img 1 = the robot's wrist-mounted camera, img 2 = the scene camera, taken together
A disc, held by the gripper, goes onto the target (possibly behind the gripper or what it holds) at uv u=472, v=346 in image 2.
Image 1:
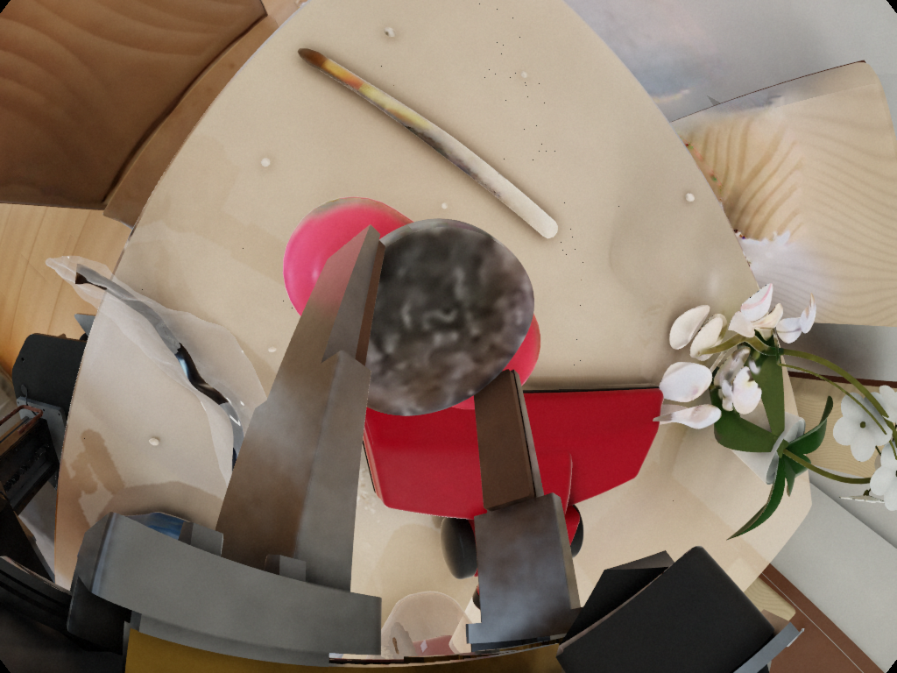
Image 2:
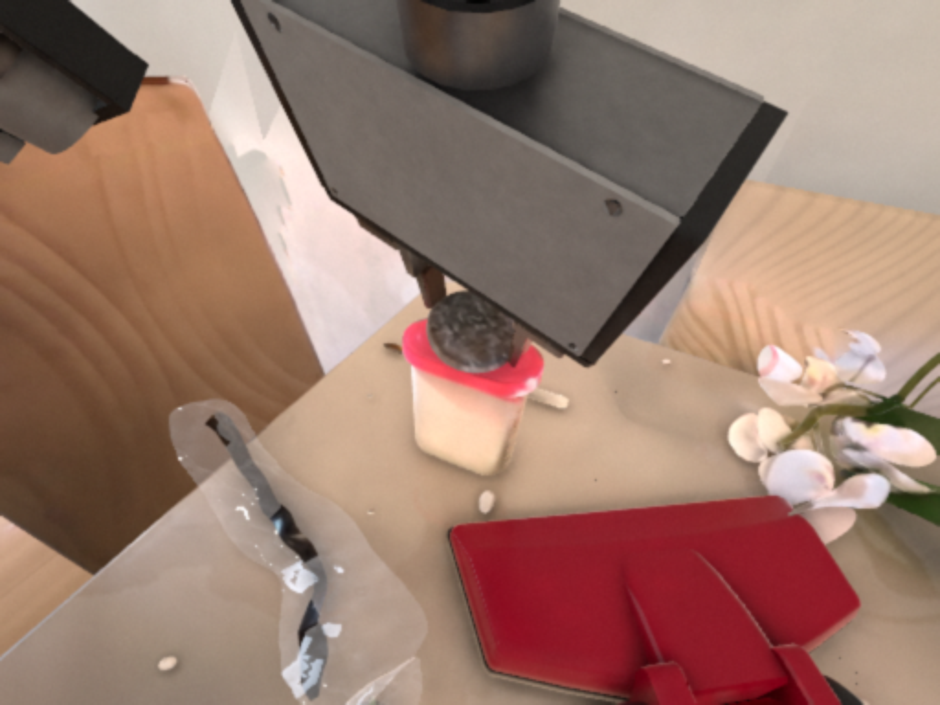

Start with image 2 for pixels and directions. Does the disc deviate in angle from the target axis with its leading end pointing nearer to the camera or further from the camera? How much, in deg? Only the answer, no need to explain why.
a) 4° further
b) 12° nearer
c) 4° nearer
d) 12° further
d
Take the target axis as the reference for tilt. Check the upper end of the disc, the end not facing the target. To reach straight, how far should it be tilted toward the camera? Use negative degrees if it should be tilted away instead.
-12°
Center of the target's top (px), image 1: (422, 314)
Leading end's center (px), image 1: (429, 322)
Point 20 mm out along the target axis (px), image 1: (434, 331)
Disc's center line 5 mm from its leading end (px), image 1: (434, 330)
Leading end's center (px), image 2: (473, 333)
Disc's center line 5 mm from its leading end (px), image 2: (475, 329)
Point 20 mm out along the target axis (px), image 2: (474, 322)
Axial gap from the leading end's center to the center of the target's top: 10.9 mm
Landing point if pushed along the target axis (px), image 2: (472, 346)
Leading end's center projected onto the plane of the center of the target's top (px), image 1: (423, 314)
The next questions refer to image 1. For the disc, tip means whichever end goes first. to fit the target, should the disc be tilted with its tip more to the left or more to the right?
right
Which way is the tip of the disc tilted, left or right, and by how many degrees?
Left, 5 degrees
